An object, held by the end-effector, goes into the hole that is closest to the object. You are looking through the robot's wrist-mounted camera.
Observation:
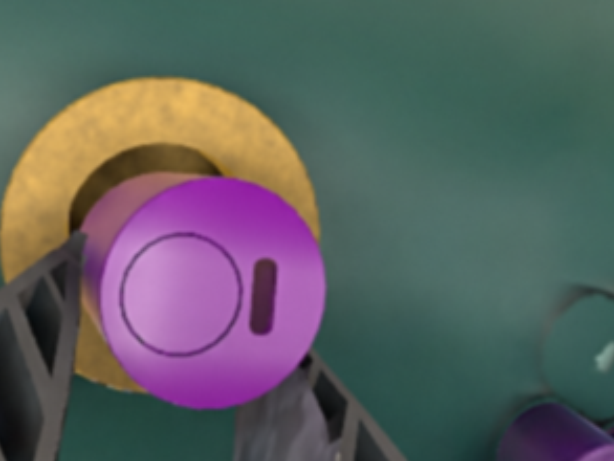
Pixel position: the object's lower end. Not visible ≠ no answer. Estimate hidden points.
(162, 261)
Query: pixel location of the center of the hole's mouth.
(162, 241)
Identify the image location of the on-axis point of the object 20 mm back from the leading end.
(195, 282)
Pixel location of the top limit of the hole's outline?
(161, 142)
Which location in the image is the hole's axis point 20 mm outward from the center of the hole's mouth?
(173, 265)
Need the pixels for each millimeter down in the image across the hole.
6.2
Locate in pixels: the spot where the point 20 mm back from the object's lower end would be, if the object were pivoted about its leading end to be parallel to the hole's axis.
(174, 291)
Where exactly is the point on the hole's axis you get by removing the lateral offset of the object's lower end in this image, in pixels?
(164, 247)
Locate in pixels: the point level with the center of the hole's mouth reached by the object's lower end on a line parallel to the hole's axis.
(159, 255)
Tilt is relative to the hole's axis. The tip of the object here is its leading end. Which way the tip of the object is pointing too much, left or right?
It points too much to the left.
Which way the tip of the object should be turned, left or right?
It should be turned to the right.
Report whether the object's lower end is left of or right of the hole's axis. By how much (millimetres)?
0 mm
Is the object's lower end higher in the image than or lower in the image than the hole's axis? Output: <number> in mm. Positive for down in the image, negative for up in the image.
2
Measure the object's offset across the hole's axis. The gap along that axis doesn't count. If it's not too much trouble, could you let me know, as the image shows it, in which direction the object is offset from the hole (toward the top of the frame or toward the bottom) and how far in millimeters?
Toward the bottom of the frame, 2 mm
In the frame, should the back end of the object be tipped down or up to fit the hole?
down
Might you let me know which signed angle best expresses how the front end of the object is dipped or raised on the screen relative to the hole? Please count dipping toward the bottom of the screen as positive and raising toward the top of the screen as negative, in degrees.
+3°
